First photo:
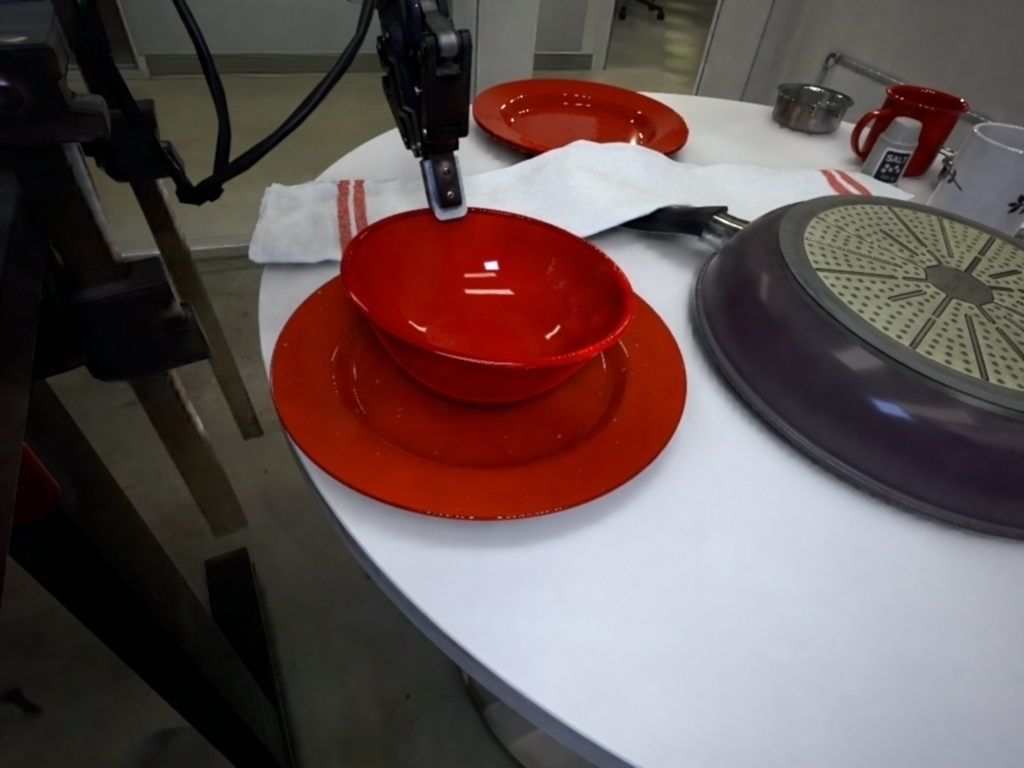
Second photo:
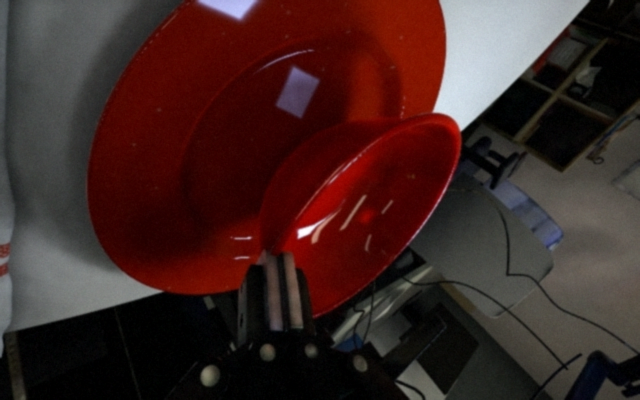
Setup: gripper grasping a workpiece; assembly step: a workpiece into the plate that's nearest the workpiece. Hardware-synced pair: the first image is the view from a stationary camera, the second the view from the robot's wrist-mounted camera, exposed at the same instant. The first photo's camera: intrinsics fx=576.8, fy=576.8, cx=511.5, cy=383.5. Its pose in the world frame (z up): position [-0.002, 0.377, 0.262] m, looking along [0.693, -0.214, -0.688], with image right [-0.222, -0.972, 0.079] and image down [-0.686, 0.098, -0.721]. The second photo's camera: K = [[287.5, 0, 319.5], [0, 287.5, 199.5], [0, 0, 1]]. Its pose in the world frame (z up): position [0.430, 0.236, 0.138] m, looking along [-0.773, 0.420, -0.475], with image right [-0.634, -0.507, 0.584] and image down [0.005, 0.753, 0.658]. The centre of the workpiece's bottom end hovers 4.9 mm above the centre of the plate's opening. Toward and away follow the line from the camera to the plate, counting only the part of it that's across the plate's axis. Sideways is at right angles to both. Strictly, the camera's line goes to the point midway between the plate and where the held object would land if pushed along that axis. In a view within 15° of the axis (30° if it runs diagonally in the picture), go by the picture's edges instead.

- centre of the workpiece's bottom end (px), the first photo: (479, 349)
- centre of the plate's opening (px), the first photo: (482, 345)
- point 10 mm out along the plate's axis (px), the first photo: (483, 333)
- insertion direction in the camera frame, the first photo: [-0.08, 0.72, 0.69]
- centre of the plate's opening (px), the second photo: (310, 178)
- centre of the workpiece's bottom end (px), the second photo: (320, 186)
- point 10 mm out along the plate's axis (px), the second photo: (318, 187)
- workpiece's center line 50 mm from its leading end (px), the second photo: (367, 229)
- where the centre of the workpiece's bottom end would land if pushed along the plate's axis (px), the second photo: (316, 182)
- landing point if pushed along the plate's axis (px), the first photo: (479, 355)
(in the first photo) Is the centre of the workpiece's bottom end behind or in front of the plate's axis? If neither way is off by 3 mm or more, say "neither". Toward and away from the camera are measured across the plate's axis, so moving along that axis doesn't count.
in front
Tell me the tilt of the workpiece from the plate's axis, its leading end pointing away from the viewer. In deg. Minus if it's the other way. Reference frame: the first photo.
-2.7
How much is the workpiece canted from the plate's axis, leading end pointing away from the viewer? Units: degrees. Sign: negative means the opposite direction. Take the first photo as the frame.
-2.7
